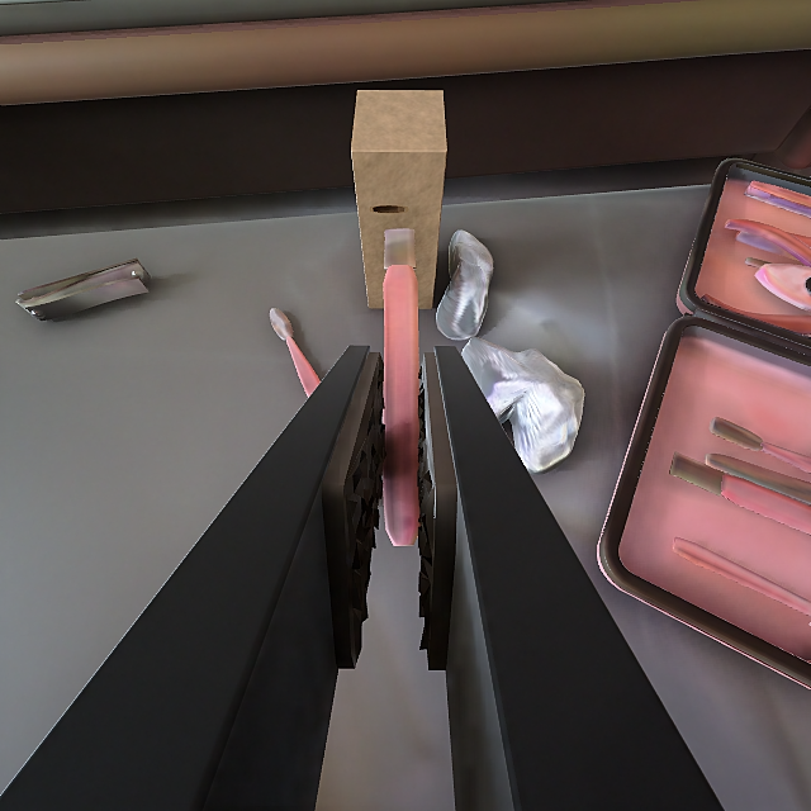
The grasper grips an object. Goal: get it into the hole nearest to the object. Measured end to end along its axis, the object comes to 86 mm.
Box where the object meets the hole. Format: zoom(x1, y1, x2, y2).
zoom(320, 160, 510, 350)
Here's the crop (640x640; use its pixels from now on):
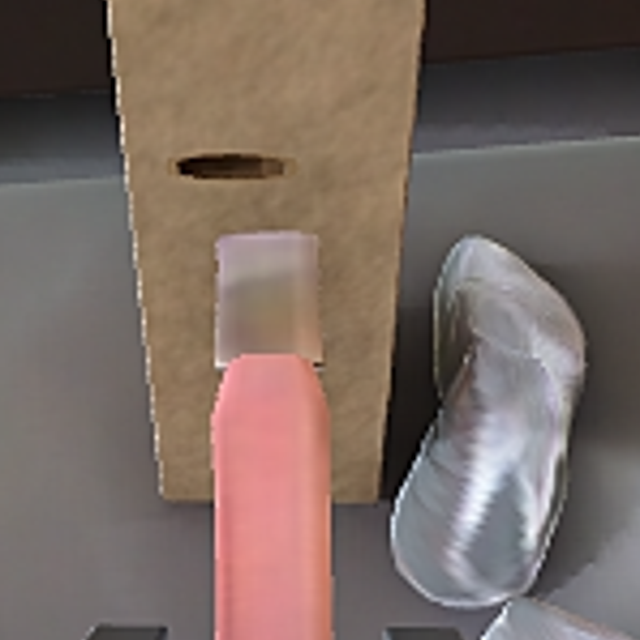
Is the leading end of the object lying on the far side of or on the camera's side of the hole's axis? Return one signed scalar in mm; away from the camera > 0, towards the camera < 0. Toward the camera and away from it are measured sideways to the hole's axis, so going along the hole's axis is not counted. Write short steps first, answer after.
Leading end at (267, 239), hole at (232, 167)
Gap along the axis ≈ 11.4 mm
Pushed straight in, it lands at (269, 150)
Its miss has a component of 18.4 px towards the camera
Scale that way ≈ 9.92 px/mm
Offset = 18.4 / 9.92 = 1.9 mm
Final answer: -1.9
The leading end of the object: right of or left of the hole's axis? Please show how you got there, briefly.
Leading end at (267, 239), hole at (232, 167)
Gap along the axis ≈ 11.4 mm
Pushed straight in, it lands at (269, 150)
Its miss has a component of 36.8 px right
Scale that way ≈ 11.29 px/mm
Offset = 36.8 / 11.29 = 3.3 mm
Final answer: Right
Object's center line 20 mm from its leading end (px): (270, 416)
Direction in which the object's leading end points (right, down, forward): [-0.02, -0.89, 0.46]
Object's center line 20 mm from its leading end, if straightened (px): (264, 416)
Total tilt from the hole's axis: 1°
